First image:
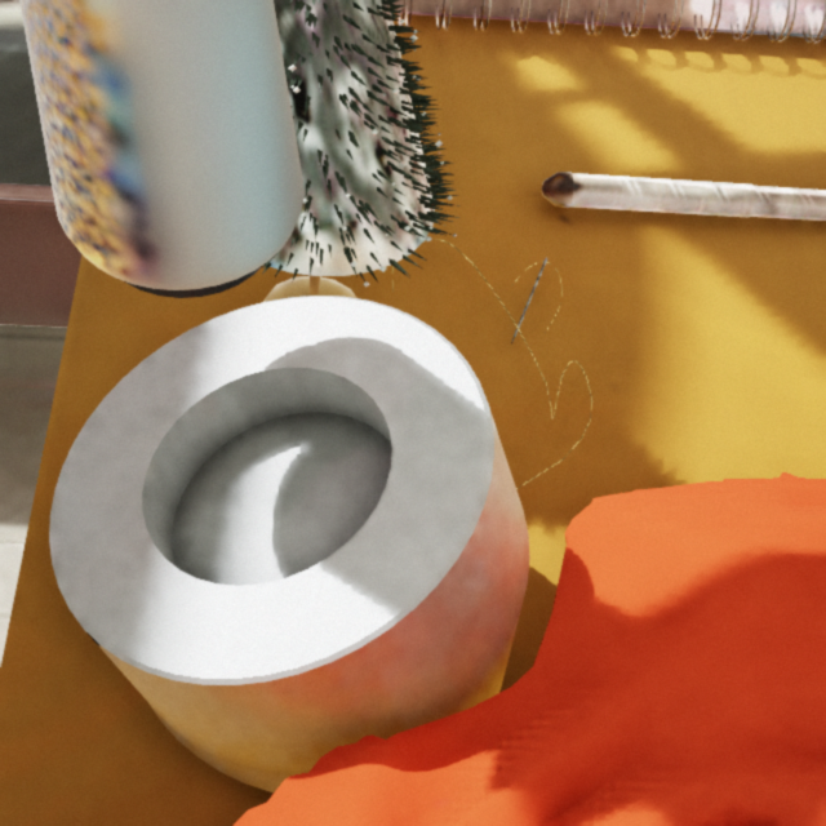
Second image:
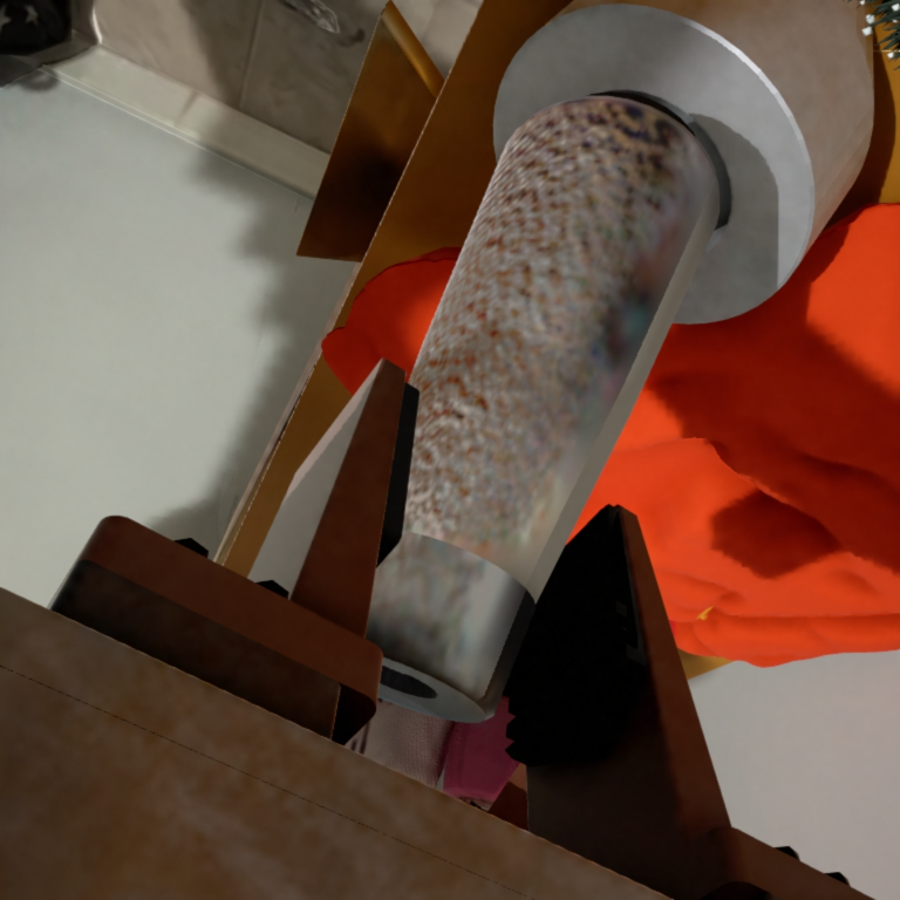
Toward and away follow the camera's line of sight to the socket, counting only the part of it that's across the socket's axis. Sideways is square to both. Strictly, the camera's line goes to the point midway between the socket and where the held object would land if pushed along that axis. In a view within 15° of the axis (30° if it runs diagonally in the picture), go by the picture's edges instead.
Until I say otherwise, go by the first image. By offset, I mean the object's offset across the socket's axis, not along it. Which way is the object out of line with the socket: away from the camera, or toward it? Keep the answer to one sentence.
It is out of line away from the camera.
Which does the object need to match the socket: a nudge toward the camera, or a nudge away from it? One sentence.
It needs a nudge toward the camera.
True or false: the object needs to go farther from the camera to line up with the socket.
False
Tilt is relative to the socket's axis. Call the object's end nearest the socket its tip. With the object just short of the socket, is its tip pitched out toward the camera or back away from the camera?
Back away from the camera
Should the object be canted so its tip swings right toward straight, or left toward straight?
Right
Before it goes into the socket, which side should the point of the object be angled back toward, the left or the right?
It should be angled back toward the right.
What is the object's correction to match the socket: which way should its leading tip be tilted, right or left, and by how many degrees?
Right, 13 degrees
